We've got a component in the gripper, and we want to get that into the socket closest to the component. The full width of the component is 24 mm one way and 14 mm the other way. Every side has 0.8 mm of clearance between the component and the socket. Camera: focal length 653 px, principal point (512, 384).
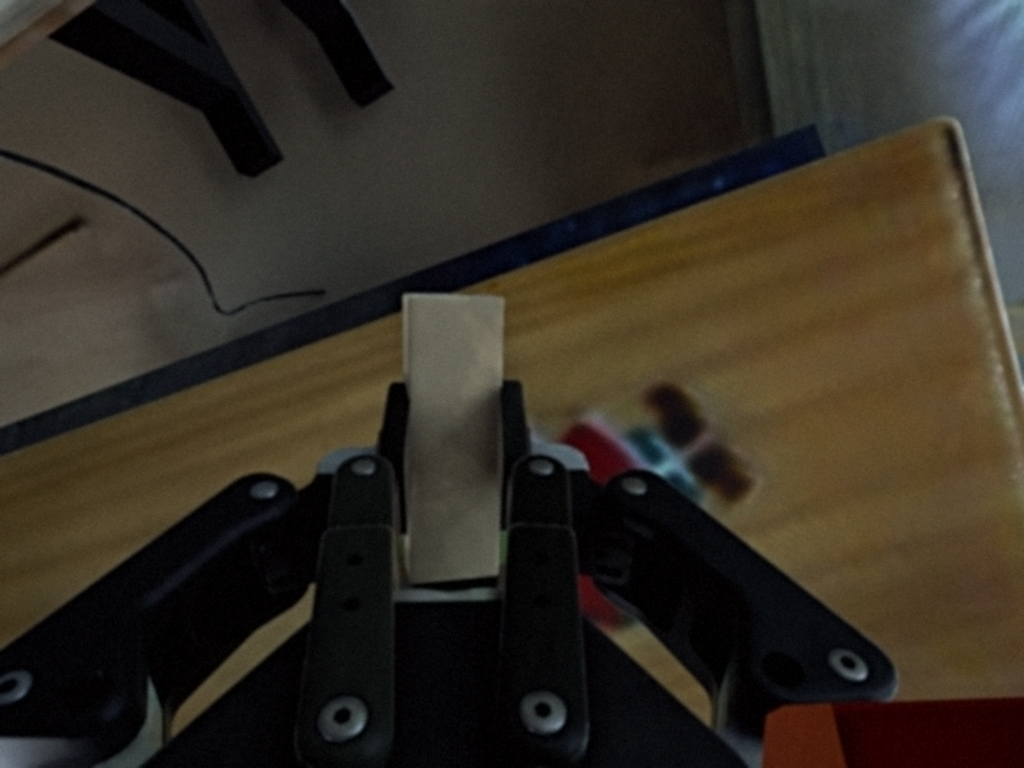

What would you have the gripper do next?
Turn the component 18° clockwise, as seen from its tail end. Then guide it straight in.
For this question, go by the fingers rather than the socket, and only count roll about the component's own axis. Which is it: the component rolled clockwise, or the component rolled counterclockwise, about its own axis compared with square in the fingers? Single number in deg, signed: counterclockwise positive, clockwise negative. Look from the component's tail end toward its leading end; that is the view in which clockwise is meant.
+11
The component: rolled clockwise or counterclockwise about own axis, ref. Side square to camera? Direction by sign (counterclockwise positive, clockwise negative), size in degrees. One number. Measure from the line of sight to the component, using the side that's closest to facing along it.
+10
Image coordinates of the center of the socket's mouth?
(452, 576)
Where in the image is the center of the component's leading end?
(450, 568)
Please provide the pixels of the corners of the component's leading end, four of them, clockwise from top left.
(404, 562), (487, 554), (498, 575), (409, 585)
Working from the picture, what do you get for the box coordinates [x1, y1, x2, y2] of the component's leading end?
[404, 554, 498, 585]
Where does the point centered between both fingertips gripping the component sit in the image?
(456, 410)
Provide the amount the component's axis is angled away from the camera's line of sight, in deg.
64
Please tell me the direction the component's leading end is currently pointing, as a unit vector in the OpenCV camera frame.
[-0.02, 0.99, 0.17]
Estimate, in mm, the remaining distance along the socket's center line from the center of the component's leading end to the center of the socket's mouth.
2.5 mm
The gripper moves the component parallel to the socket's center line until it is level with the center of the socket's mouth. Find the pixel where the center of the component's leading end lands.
(450, 577)
